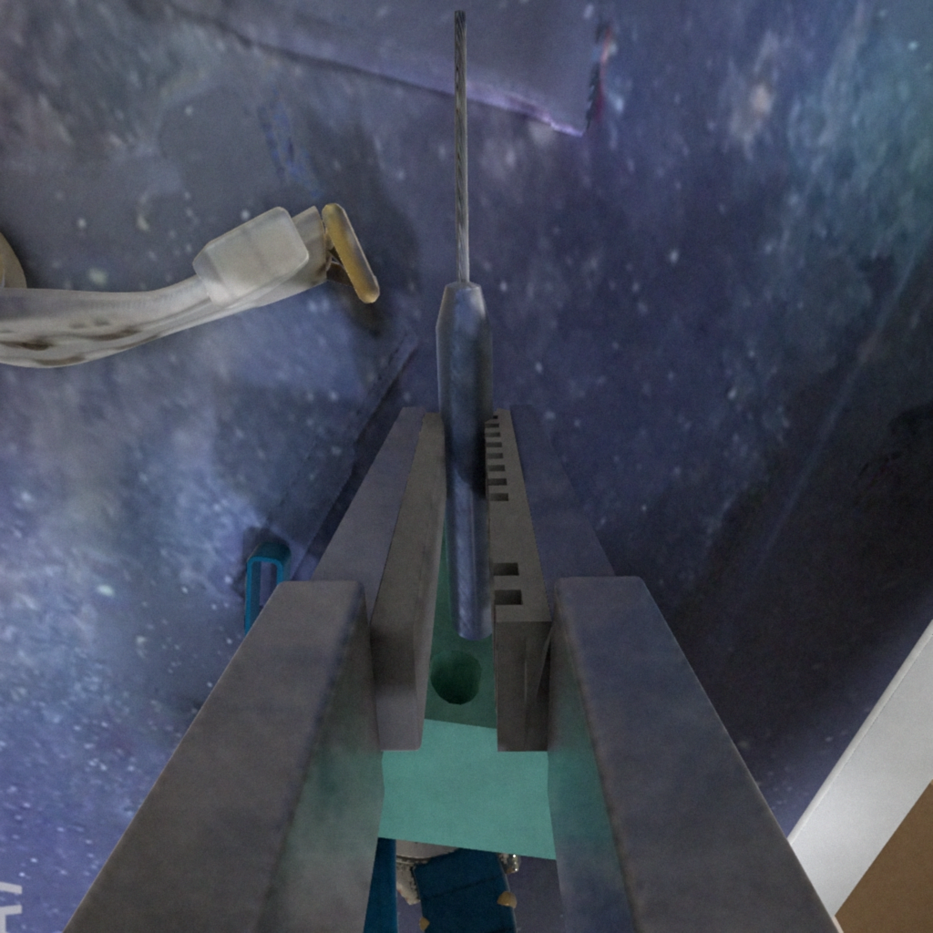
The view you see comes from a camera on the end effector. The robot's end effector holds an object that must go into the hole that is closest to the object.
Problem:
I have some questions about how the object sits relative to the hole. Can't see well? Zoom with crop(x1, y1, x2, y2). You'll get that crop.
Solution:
crop(250, 310, 710, 770)
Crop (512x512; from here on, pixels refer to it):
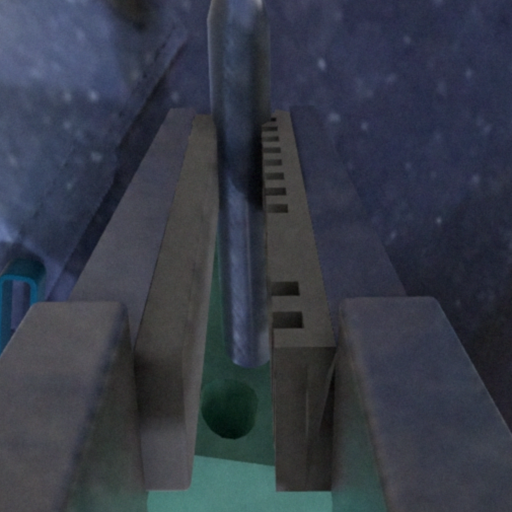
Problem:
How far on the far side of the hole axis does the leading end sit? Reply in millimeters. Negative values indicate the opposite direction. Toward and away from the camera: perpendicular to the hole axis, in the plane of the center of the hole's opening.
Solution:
5.2
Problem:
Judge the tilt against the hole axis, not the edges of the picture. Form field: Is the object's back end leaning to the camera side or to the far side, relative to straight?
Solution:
The back end leans 2° to the camera side.
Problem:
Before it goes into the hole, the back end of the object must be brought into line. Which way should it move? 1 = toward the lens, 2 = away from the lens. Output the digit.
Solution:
2
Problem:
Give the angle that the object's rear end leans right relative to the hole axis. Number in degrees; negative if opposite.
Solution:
-11
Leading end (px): [250, 345]
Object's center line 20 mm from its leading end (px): [246, 227]
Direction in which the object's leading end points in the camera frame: [0.03, 0.93, 0.37]
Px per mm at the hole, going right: 6.7
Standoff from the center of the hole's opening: 7.8 mm
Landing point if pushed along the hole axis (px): [241, 386]
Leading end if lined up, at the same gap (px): [238, 364]
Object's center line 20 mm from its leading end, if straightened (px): [274, 228]
